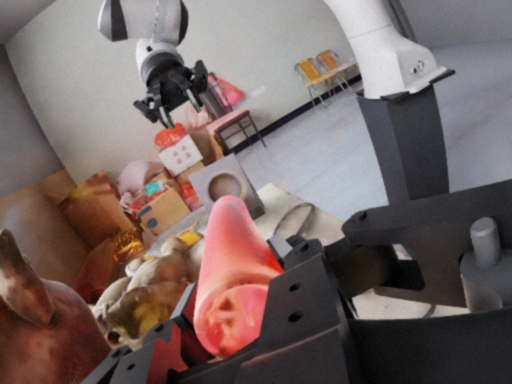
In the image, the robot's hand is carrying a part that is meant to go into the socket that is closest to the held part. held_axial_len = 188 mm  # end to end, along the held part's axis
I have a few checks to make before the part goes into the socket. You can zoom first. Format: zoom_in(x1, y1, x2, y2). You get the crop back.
zoom_in(190, 150, 310, 270)
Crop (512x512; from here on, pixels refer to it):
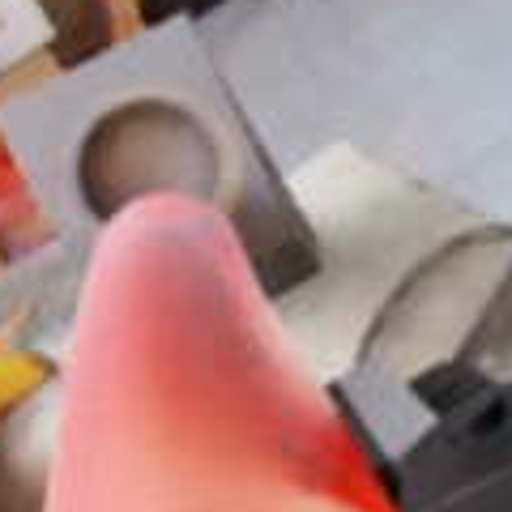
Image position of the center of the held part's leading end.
(168, 267)
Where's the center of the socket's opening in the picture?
(145, 174)
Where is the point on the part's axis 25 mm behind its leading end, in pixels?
(172, 287)
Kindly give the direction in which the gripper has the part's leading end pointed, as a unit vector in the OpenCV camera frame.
[-0.14, -0.10, 0.99]
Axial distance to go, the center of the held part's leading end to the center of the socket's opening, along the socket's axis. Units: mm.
Unclear when looking along the axis: roughly 0 to 17 mm. A look from the side would help.
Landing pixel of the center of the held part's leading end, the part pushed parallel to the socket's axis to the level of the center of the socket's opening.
(170, 261)
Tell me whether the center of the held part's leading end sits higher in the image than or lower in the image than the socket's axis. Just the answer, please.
Lower
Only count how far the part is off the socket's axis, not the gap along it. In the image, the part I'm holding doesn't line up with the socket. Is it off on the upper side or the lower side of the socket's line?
lower
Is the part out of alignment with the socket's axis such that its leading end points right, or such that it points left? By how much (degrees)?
4° left
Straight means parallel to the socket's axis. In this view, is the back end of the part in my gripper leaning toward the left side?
No
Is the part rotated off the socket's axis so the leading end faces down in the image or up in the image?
Up
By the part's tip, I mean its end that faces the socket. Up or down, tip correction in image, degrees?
Down 2°
